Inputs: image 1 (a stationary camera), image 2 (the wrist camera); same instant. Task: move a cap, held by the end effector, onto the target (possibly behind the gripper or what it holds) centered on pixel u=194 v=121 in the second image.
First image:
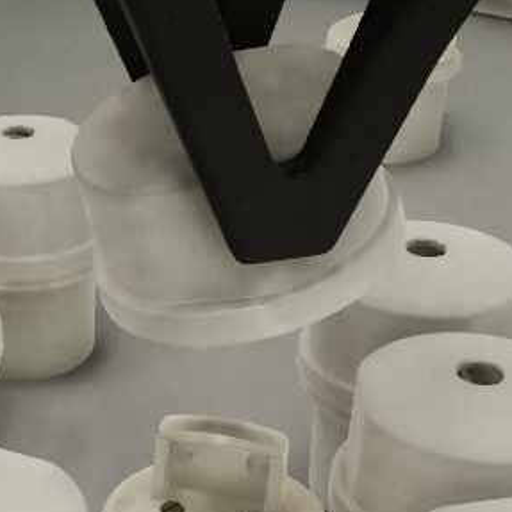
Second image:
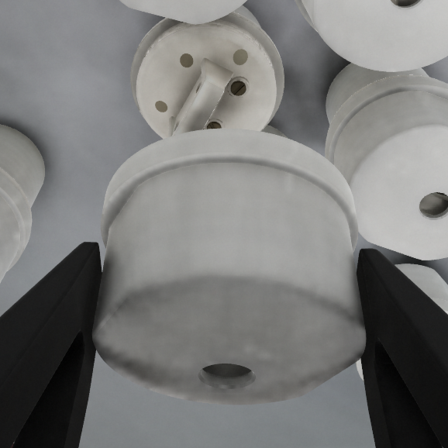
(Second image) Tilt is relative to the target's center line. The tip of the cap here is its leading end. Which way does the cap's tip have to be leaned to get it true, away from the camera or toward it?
Away
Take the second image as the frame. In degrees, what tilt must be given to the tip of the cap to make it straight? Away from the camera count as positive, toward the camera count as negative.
+16.2°
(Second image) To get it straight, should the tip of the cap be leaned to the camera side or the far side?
Lean it 16.2° to the far side.
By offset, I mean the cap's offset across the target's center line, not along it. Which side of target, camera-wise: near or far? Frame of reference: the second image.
Near.
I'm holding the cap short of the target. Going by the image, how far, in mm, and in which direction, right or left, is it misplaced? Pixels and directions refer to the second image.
9.3 mm, right
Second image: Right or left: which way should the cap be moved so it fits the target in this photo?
left
